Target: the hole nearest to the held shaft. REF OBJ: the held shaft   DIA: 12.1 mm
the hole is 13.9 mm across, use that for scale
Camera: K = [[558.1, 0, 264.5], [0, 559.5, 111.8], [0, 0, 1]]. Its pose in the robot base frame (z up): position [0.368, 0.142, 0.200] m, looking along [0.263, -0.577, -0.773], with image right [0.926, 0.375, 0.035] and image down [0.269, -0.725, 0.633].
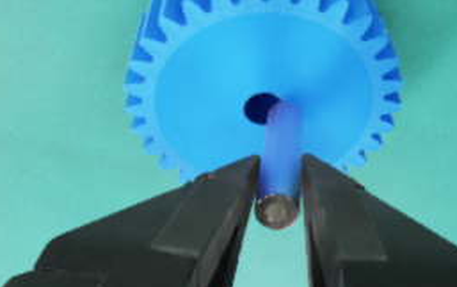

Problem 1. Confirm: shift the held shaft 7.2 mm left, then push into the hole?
Not yet. Tilt the held shaft's rear end 6° right and 12° to the far side, pivoting on its leading end. Then make that move, and slide it straight in.
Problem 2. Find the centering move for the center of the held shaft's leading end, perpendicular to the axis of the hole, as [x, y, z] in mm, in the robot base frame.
[-6.6, -2.7, 0.0]
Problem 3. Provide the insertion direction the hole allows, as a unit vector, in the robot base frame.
[0.00, 0.00, -1.00]
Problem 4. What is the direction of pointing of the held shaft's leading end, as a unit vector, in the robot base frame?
[0.18, -0.14, -0.97]
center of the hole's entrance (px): (264, 109)
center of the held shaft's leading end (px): (285, 116)
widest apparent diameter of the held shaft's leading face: 35 px
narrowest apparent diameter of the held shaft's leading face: 31 px
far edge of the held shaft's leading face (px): (286, 131)
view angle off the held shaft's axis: 28°
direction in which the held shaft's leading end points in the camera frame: [0.08, -0.47, 0.88]
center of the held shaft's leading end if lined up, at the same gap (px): (264, 116)
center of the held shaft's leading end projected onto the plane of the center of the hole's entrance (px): (284, 108)
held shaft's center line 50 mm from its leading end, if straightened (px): (296, 231)
